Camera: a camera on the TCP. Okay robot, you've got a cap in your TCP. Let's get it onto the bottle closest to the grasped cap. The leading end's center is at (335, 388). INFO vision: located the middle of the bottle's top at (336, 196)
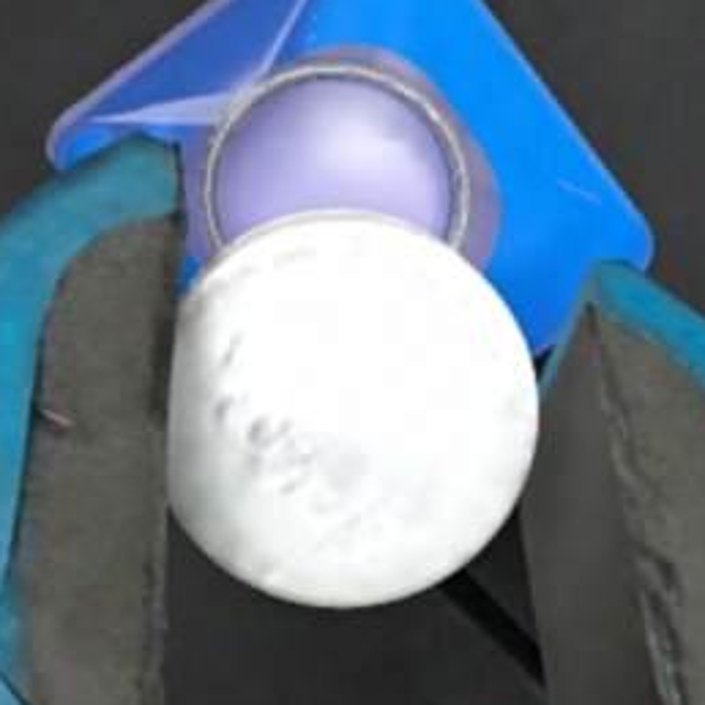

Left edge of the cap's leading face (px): (155, 387)
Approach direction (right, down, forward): [0.04, -0.14, 0.99]
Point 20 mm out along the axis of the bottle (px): (339, 204)
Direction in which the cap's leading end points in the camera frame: [0.03, -0.10, 0.99]
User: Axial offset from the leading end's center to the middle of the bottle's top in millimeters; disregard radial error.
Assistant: Can't tell exactly from nearly end-on: probably 9 to 30 mm. A look from the side would settle it.
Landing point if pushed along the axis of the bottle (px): (332, 361)
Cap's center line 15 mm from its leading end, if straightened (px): (337, 412)
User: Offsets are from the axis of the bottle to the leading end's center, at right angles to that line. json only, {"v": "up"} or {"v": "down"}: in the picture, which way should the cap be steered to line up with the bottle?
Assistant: {"v": "up"}
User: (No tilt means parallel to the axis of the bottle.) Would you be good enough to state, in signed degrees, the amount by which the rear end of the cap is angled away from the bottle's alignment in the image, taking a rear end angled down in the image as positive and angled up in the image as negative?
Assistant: -2°
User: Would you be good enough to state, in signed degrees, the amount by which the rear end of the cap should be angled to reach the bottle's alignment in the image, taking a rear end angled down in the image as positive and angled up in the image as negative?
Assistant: +2°
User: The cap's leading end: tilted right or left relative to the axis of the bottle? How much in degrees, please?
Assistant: 0°
